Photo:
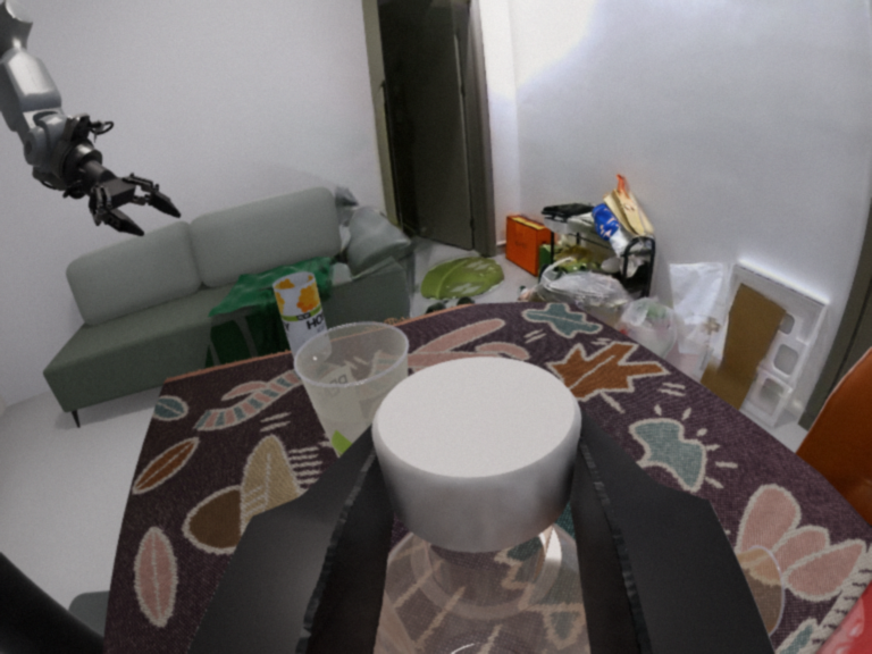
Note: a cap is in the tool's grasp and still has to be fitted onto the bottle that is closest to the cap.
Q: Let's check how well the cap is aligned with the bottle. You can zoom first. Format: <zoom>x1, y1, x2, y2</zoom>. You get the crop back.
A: <zoom>220, 304, 570, 654</zoom>
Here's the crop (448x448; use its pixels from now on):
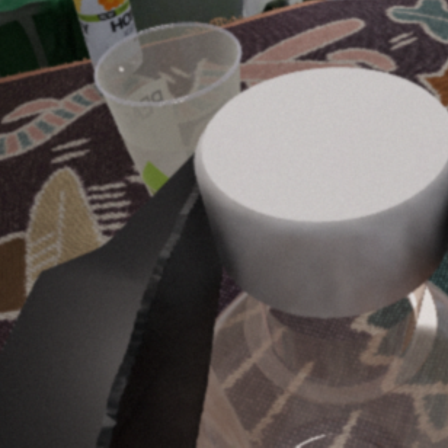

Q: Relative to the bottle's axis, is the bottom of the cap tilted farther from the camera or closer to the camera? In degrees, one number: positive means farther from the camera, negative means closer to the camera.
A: -4

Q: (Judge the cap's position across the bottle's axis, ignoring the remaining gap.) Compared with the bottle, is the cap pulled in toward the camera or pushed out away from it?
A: Pulled in

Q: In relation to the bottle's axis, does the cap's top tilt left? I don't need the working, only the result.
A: yes

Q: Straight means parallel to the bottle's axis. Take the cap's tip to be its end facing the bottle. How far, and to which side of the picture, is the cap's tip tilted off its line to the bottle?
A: 2° to the right

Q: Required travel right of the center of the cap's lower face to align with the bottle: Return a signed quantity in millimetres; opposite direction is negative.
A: 1.4

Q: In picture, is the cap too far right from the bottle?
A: No
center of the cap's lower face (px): [332, 219]
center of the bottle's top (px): [341, 312]
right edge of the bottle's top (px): [438, 307]
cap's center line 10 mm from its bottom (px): [329, 164]
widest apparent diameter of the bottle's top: 195 px
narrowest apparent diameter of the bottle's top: 162 px
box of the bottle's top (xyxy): [243, 238, 438, 400]
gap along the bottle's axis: 33.5 mm
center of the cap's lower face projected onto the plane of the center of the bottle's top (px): [334, 330]
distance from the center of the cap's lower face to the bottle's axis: 4.2 mm
